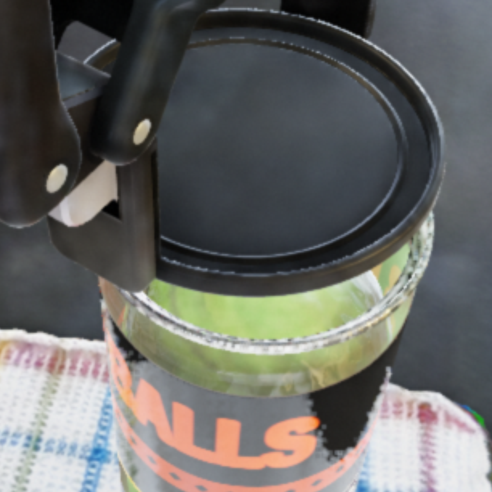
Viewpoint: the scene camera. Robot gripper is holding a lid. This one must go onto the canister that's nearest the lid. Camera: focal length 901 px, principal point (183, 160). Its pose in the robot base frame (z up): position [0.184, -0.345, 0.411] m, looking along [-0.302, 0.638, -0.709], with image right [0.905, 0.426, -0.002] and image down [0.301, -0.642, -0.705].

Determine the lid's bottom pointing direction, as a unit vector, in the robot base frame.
[0.00, 0.00, -1.00]
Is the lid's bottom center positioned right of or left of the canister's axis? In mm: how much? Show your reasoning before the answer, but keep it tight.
Bottom at (243, 142), canister at (259, 201)
Gap along the axis ≈ 14.1 mm
Pushed straight on, it lands at (240, 188)
Its miss has a component of 19.6 px left
Scale that way ≈ 4.56 px/mm
Offset = 19.6 / 4.56 = 4.3 mm
=> left, 4.3 mm
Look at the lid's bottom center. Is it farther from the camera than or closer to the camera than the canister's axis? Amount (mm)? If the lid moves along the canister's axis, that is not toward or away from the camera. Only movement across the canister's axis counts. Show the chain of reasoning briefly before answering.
Bottom at (243, 142), canister at (259, 201)
Gap along the axis ≈ 14.1 mm
Pushed straight on, it lands at (240, 188)
Its miss has a component of 11.8 px farther from the camera
Scale that way ≈ 3.33 px/mm
Offset = 11.8 / 3.33 = 3.5 mm
=> farther, 3.5 mm
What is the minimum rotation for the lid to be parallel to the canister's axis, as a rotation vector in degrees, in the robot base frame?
[0, 0, 0]
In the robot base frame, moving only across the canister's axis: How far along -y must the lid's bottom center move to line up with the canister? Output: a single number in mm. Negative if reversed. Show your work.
Move right ≈ 4.3 mm, along [0.95, 0.33, 0.00]
Move farther from the camera ≈ -3.6 mm, along [-0.33, 0.95, 0.00]
y: 4.3 × 0.33 + -3.6 × 0.95 = -2.0 mm
=> 2.0
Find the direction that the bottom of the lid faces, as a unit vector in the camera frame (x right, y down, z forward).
[0.00, 0.71, 0.71]
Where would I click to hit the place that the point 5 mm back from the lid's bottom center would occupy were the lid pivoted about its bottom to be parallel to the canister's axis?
(245, 124)
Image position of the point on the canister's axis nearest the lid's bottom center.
(263, 155)
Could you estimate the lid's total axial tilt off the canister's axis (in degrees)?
0 degrees
